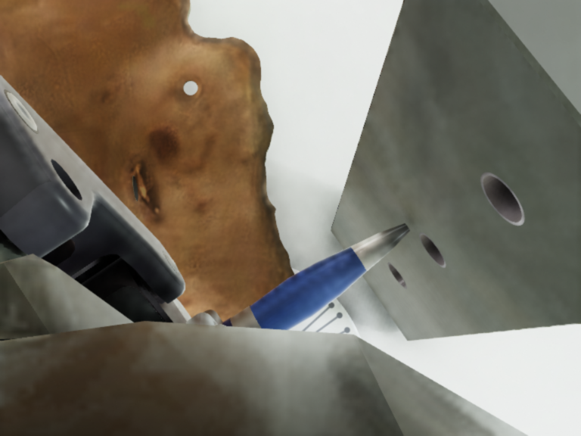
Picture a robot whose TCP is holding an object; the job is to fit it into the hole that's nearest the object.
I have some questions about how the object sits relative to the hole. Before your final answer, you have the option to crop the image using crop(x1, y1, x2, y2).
crop(300, 160, 480, 340)
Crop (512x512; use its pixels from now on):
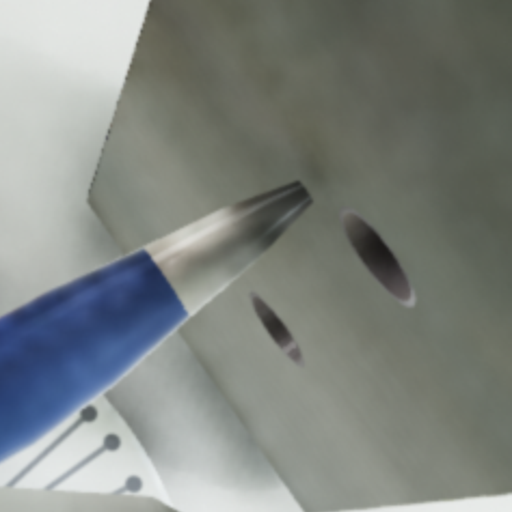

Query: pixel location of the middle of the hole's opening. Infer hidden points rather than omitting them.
(376, 256)

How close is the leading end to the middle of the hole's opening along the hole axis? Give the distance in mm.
1.4 mm

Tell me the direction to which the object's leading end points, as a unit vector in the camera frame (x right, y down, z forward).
[0.84, -0.55, -0.01]

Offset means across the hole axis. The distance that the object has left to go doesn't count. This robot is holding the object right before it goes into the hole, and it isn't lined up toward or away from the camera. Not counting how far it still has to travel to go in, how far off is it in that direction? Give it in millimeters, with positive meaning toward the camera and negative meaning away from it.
-1.6 mm

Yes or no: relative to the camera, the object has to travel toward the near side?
Yes

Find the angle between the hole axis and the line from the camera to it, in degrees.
75 deg

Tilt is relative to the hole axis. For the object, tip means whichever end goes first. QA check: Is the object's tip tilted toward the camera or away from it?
The tip is tilted 7° toward the camera.

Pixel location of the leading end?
(305, 191)

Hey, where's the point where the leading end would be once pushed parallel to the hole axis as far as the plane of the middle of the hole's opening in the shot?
(318, 183)

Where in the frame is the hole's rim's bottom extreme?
(408, 300)

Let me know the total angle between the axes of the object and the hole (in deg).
7 deg
